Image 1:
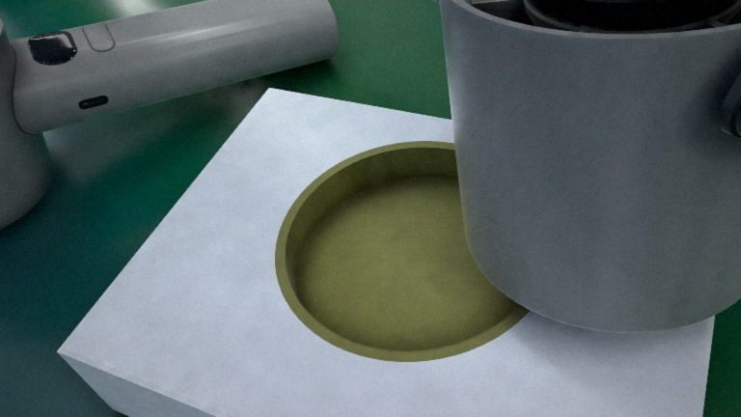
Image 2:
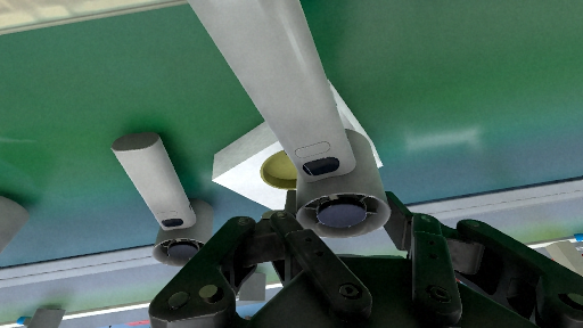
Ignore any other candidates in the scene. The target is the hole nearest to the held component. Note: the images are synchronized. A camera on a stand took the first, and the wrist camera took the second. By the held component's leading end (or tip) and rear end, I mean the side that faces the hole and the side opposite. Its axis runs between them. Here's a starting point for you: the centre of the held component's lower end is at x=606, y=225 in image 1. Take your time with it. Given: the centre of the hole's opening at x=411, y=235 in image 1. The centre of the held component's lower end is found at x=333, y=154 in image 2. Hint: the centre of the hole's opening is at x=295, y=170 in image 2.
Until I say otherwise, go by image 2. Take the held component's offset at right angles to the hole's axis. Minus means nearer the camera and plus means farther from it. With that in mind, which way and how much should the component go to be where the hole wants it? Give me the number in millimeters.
+22.7 mm

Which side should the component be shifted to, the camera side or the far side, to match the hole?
The far side, 22.7 mm.

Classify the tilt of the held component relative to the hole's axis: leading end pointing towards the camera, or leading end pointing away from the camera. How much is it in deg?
5° away

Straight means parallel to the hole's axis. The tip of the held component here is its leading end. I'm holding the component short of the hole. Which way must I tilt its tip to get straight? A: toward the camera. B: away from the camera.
A

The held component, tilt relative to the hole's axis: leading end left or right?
right

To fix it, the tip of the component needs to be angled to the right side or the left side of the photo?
It needs to be angled to the left side.

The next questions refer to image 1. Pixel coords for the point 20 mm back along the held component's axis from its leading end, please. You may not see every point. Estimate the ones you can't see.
x=614, y=141

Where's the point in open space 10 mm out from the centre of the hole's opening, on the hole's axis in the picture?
x=407, y=205

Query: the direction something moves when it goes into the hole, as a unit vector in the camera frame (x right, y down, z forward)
[0.14, 0.67, 0.73]

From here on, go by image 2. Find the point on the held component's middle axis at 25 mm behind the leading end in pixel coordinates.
x=337, y=181

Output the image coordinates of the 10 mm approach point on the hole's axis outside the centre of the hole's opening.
x=297, y=180

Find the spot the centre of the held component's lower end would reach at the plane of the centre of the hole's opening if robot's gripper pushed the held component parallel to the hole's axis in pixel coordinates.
x=331, y=146

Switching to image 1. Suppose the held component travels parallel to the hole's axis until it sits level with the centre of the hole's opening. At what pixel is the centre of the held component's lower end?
x=600, y=253

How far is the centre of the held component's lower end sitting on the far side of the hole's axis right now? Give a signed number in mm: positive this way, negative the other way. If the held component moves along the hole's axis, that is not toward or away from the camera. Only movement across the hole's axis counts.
-3.3
